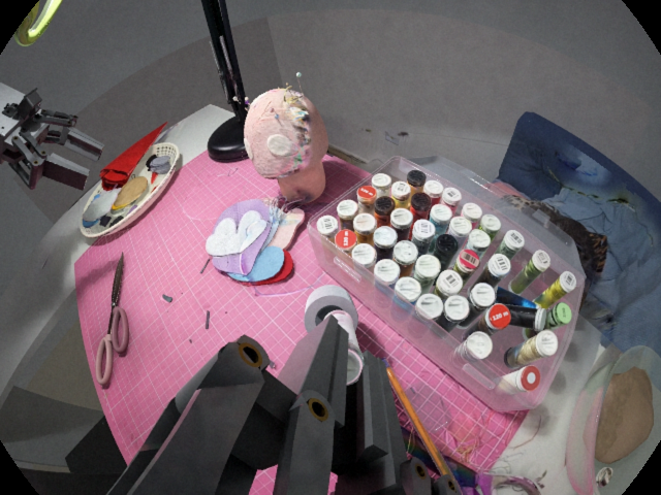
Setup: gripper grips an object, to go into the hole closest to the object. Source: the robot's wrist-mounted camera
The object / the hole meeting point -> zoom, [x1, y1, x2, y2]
[290, 270, 400, 380]
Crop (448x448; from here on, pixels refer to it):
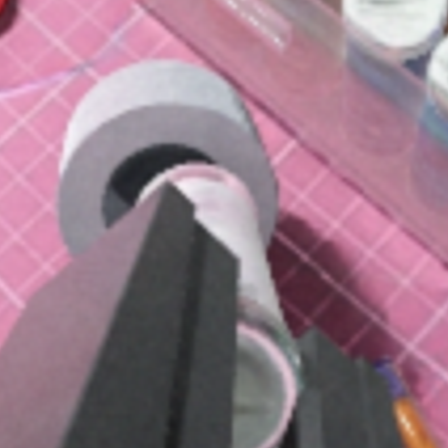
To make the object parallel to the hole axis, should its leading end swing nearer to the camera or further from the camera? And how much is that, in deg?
nearer, 4 degrees
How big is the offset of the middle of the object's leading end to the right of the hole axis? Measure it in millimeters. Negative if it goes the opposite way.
3.9
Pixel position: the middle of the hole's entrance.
(168, 208)
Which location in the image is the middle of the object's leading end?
(195, 224)
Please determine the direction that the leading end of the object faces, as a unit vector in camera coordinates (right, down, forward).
[-0.02, -0.03, 1.00]
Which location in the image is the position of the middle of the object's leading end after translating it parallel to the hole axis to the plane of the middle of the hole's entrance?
(192, 204)
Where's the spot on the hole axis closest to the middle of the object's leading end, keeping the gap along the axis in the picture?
(170, 227)
